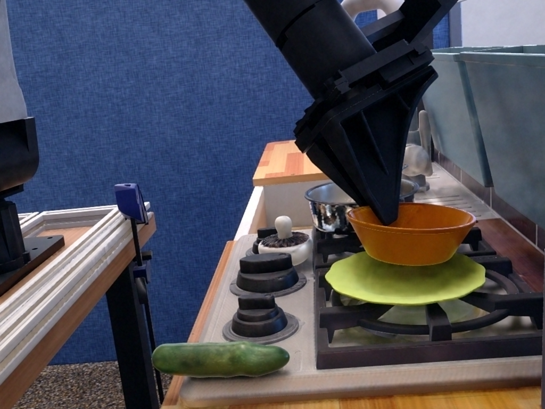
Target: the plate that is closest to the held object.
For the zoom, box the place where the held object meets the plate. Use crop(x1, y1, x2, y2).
crop(335, 150, 545, 360)
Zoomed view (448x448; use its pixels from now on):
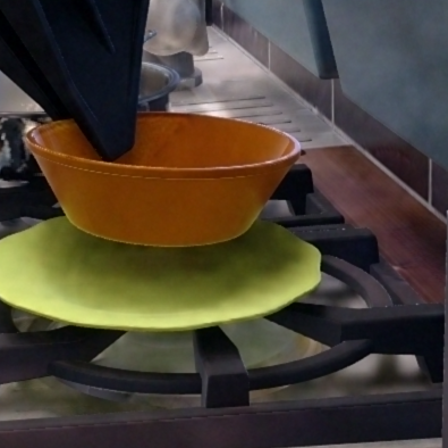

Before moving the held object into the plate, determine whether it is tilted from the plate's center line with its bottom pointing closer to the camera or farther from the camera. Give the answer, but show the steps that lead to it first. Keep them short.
If it were straight, the held object would be seen about 71° from end-on
It's seen about 75° from end-on
Its tail end leans 75 - 71 = 4° farther from the camera, so its bottom points closer to the camera
Answer: closer

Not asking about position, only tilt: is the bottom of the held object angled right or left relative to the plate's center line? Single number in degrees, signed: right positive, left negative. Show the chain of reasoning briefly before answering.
Bottom at (157, 223)
20 mm back along its center line: (160, 159)
If it were straight, that would be at (153, 160)
The difference has a component of 6.5 px right
At about 3.41 px/mm, that's 6.5 / 3.41 = 1.9 mm
Its tail end leans asin(1.9 / 20) = 5° that way, so its bottom points left
Answer: -5

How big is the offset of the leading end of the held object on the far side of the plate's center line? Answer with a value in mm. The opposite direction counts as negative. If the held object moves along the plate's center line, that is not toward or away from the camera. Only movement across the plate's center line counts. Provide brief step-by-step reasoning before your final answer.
Bottom at (157, 223), plate at (162, 264)
Gap along the axis ≈ 6.3 mm
Pushed straight in, it lands at (158, 243)
Its miss has a component of 21.2 px farther from the camera
Scale that way ≈ 1.17 px/mm
Offset = 21.2 / 1.17 = 18.1 mm
Answer: 18.1

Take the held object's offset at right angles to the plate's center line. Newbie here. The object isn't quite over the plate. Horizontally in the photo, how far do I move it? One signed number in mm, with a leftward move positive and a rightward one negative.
-0.8 mm

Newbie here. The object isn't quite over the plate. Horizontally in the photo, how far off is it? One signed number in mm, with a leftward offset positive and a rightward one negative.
+0.8 mm
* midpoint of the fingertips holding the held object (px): (116, 158)
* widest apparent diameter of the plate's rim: 281 px
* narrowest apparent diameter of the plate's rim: 97 px
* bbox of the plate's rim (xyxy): [25, 219, 306, 317]
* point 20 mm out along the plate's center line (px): (158, 198)
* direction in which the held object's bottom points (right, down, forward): [0.00, 0.98, 0.19]
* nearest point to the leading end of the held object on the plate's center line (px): (161, 243)
